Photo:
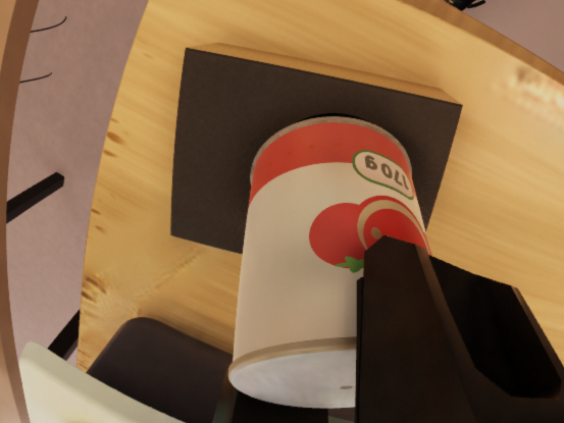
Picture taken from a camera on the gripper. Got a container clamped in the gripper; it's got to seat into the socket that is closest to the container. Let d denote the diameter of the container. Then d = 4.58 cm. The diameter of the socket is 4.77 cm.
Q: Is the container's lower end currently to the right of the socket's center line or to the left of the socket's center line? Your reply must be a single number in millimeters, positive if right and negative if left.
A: -1.1
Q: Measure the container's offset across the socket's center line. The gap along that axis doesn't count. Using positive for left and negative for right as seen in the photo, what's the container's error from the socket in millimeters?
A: +1.1 mm
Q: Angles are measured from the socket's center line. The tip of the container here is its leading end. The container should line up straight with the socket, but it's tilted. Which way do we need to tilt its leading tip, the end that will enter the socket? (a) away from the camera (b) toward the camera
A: a
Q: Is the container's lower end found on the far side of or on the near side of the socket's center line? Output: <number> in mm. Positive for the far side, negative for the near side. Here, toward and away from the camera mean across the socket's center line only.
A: -7.2
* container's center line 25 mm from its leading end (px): [335, 252]
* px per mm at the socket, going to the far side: 2.9
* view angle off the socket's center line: 23°
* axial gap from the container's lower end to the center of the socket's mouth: 13.0 mm
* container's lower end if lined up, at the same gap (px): [332, 202]
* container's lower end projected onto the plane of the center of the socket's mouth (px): [333, 164]
